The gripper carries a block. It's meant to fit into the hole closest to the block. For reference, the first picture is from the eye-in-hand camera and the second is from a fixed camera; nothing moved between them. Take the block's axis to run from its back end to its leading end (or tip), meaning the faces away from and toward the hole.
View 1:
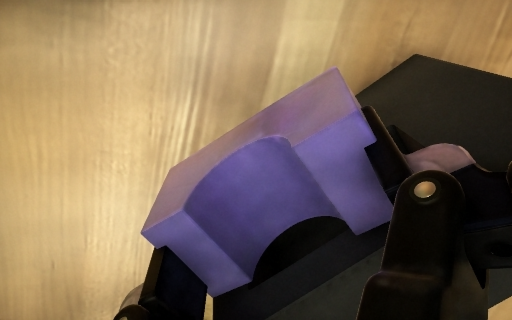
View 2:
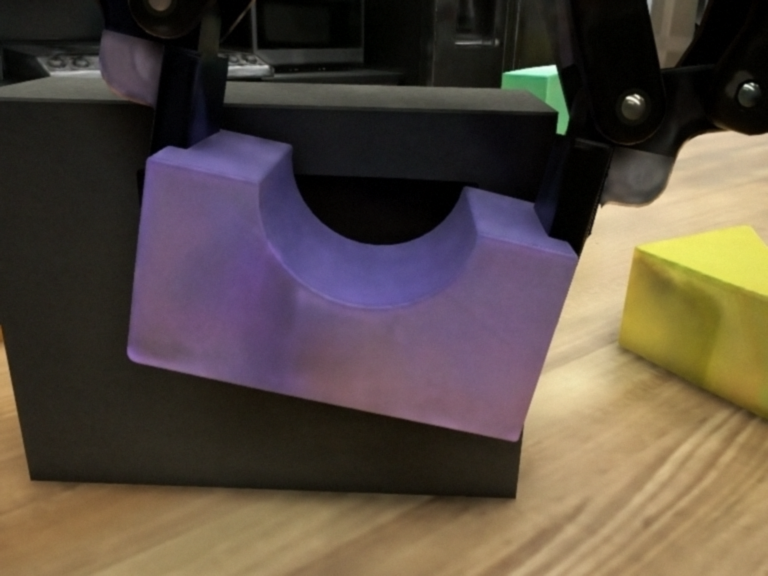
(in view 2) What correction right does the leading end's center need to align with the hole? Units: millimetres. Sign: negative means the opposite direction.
-9.9

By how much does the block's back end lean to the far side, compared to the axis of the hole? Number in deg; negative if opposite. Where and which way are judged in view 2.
-1

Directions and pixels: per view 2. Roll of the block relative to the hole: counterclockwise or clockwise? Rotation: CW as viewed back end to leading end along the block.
clockwise

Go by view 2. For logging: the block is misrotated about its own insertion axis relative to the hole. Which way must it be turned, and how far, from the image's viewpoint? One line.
counterclockwise 11 degrees

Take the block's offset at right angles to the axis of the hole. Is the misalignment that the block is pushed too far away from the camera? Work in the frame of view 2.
No

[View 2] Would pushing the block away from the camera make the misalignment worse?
No

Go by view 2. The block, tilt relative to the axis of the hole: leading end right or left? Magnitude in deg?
right, 1°

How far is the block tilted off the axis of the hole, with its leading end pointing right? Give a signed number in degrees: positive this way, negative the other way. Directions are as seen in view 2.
1
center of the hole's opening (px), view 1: x=326, y=200
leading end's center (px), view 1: x=300, y=219
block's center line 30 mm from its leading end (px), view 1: x=254, y=160
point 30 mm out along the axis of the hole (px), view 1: x=282, y=140
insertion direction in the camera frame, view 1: [0.58, 0.72, 0.38]
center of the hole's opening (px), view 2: x=307, y=259
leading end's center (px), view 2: x=356, y=247
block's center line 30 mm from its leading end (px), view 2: x=343, y=295
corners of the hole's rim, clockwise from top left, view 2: x=134, y=168, x=479, y=178, x=467, y=343, x=151, y=332
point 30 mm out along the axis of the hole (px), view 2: x=287, y=310
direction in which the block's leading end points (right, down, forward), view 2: [0.04, -0.35, 0.93]
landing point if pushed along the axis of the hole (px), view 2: x=356, y=244
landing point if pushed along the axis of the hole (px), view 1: x=303, y=223
